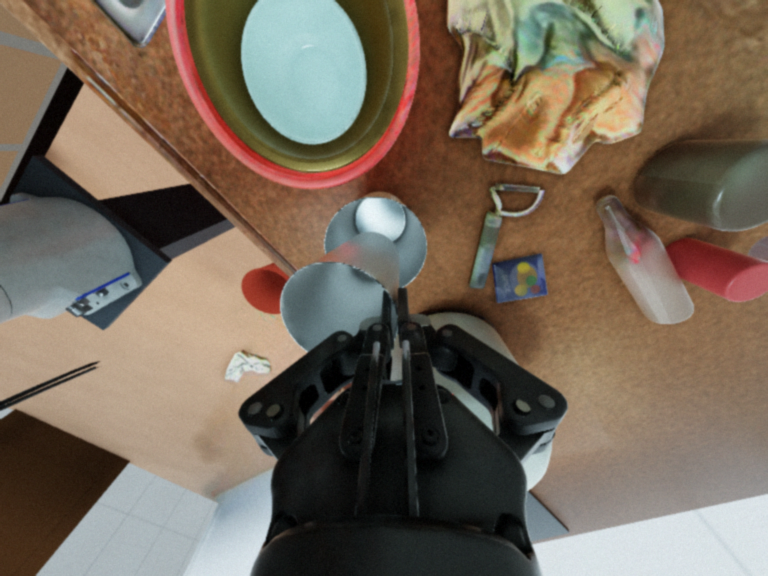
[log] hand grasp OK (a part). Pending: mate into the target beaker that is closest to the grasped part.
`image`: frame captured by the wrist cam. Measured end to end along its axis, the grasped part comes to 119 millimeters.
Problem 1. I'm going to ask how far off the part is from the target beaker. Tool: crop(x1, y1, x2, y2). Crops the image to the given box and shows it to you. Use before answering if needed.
crop(260, 160, 490, 390)
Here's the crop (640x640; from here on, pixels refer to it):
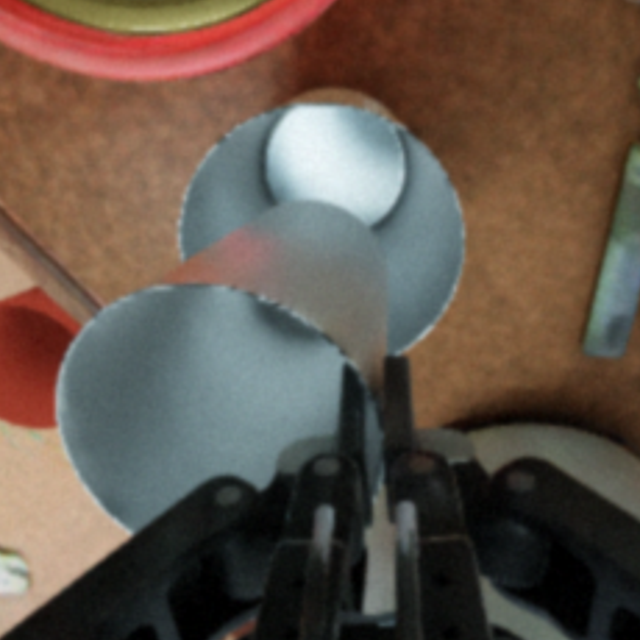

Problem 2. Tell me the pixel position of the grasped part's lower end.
(313, 272)

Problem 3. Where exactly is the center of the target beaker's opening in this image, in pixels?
(321, 251)

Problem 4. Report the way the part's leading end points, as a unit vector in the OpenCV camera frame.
[0.15, -0.44, 0.89]

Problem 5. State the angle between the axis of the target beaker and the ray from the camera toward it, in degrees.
21°

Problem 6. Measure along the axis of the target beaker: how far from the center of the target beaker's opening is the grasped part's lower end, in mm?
Hard to tell at this size: about 0 to 14 mm. A closer look would help.

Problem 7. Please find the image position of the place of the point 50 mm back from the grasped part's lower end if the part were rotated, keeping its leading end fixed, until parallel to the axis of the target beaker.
(303, 332)

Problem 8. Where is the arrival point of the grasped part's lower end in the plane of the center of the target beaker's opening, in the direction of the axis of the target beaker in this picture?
(315, 262)

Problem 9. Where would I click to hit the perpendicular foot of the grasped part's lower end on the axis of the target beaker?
(319, 261)

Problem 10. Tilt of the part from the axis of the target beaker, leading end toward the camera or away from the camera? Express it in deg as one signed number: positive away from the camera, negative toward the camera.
+1

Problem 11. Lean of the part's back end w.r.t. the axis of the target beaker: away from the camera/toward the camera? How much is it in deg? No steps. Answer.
Toward, 1°

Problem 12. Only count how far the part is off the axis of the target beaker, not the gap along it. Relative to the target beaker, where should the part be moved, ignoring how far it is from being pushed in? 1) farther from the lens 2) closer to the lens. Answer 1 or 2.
2

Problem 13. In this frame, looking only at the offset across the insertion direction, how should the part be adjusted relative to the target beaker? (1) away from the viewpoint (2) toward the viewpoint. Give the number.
2
